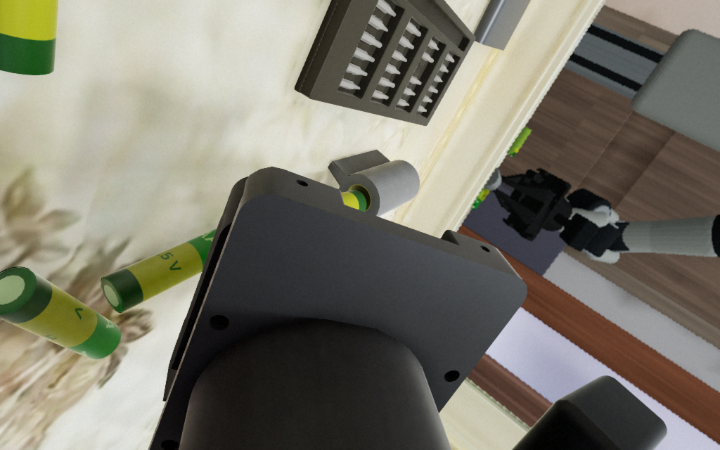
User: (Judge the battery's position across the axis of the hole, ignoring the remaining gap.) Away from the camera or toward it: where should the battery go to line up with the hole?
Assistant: Away from it
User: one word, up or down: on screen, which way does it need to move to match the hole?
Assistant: up
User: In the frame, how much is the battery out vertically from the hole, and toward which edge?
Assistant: 1.5 mm, toward the bottom edge
